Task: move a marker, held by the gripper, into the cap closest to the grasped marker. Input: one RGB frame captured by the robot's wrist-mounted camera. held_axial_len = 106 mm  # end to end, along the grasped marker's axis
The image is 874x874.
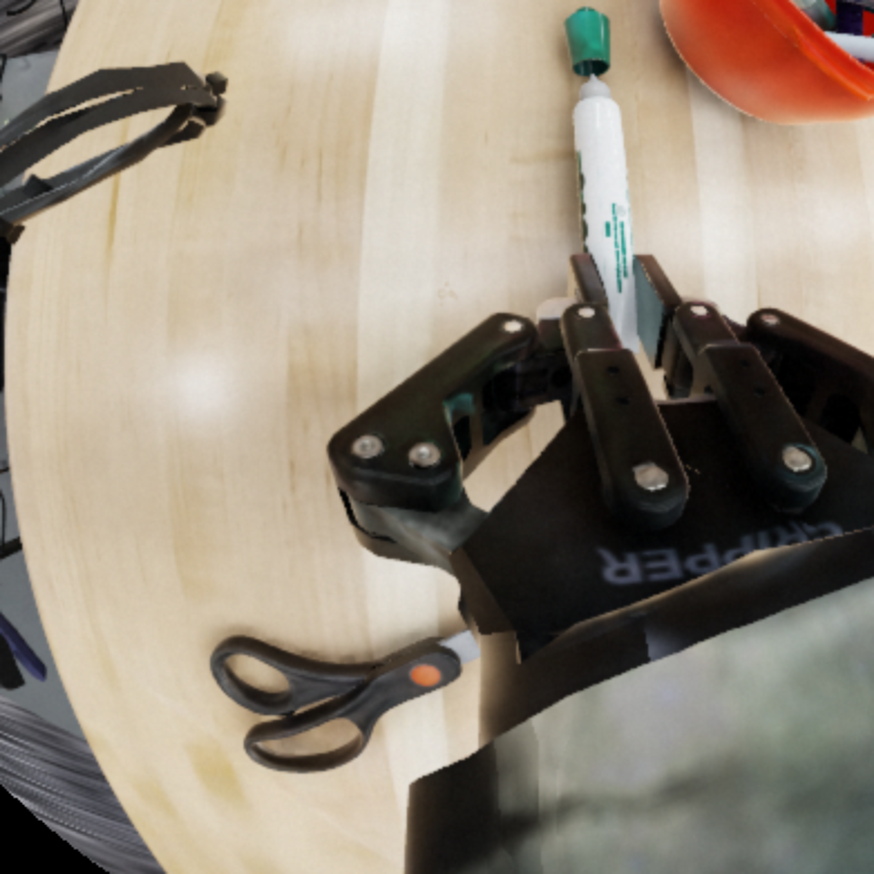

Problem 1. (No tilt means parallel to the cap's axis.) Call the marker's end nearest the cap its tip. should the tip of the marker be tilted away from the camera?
no
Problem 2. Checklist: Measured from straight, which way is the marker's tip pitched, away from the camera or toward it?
The tip is pitched 5° away from the camera.
